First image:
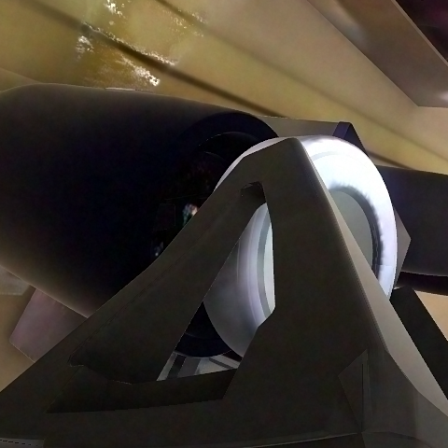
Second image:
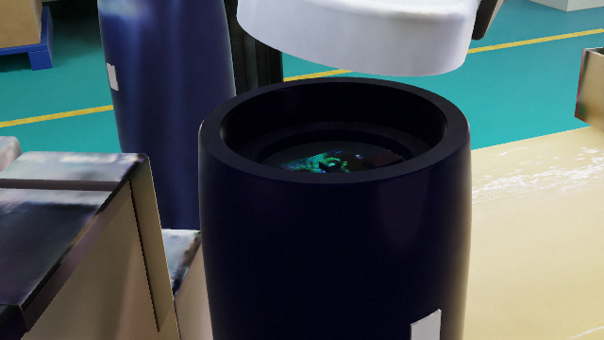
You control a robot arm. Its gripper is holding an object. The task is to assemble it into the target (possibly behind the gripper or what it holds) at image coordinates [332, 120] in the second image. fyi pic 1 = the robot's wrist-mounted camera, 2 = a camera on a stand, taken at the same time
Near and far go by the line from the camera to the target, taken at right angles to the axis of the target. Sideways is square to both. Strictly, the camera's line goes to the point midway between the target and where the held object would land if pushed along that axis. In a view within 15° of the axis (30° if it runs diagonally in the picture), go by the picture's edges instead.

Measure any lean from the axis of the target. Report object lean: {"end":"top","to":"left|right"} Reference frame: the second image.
{"end":"top","to":"right"}
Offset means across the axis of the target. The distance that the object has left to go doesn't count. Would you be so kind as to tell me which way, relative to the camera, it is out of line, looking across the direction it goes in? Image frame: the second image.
Away from the camera
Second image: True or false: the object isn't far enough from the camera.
False
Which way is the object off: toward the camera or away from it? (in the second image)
Away from the camera, 1.4 mm.
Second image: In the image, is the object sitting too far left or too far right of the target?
Right
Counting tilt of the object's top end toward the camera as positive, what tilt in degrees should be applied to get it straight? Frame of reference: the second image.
-2°
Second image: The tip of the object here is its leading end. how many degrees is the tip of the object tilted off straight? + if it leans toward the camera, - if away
-2°
